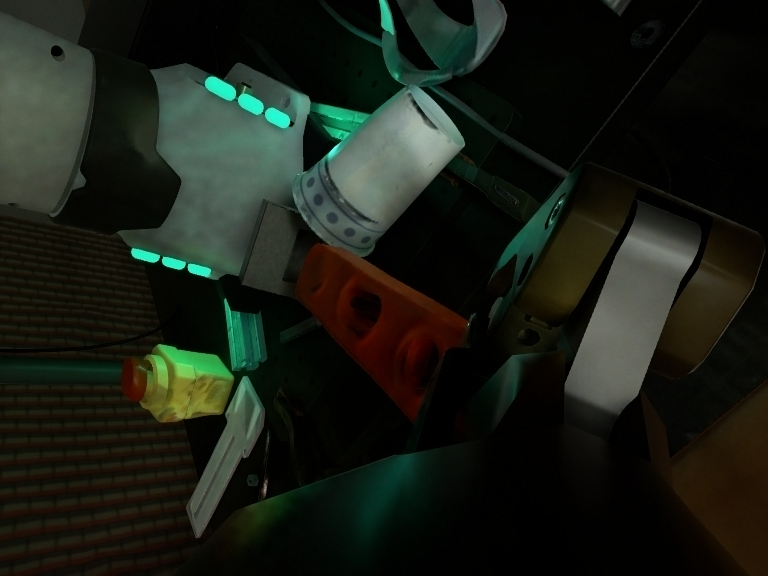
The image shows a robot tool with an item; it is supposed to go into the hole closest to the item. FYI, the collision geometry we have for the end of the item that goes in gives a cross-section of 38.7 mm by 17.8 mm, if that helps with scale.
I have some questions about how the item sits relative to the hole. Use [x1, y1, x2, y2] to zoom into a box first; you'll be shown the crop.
[200, 160, 440, 400]
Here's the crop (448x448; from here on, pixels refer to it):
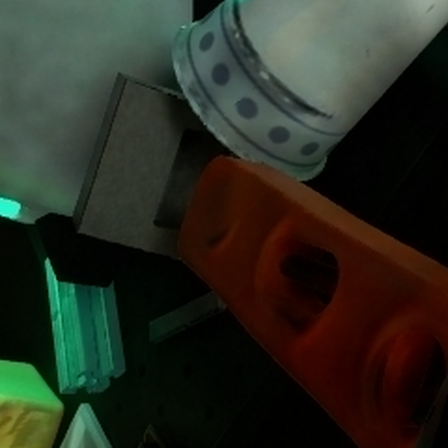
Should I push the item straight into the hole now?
No. Swing the item's tail end 10 degrees to the left and 6 degrees toward the top of the picture, pivoting on its leading end. Then guide it straight in.
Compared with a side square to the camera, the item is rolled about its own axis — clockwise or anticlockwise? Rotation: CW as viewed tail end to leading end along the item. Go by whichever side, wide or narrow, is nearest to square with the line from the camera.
Anticlockwise
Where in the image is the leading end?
(214, 203)
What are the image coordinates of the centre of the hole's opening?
(194, 182)
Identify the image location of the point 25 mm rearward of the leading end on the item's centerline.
(244, 227)
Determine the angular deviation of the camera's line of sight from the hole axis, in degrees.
15
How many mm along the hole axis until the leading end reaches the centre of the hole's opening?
Can't tell exactly at this size: roughly 31 to 66 mm. A closer look would settle it.
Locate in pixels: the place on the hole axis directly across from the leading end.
(214, 203)
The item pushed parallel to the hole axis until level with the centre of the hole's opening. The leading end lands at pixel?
(193, 181)
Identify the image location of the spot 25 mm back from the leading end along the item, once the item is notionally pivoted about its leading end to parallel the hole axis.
(230, 221)
